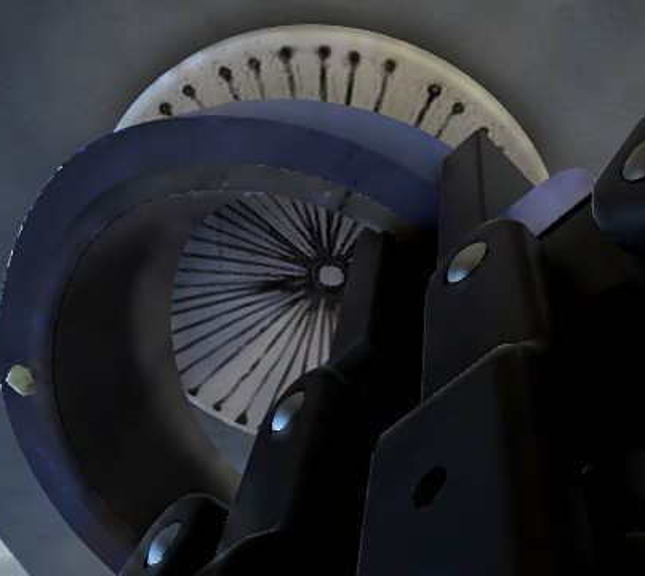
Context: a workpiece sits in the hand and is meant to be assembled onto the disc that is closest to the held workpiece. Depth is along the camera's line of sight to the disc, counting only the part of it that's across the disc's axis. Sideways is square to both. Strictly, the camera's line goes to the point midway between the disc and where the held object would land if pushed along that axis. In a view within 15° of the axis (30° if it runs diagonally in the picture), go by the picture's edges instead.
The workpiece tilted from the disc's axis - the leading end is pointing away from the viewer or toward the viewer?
Away
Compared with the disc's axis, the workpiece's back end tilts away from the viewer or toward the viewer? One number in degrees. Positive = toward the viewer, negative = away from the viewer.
7
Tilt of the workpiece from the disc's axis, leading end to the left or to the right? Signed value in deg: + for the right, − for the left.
12
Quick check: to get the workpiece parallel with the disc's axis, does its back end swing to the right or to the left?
Right
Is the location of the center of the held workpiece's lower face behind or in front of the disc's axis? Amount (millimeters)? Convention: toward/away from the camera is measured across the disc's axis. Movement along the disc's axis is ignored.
0 mm
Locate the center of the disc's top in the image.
(328, 276)
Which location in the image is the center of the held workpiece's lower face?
(311, 354)
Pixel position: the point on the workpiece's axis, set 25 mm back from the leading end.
(254, 419)
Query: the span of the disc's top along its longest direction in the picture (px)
485 px
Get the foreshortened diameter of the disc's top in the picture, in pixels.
415 px
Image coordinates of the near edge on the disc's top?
(404, 48)
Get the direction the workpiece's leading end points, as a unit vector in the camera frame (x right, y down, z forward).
[0.19, -0.33, 0.93]
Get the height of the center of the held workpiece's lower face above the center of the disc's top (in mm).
28 mm
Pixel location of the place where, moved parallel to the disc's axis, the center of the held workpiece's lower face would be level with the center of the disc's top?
(335, 280)
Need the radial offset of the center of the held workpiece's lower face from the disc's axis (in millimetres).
2 mm
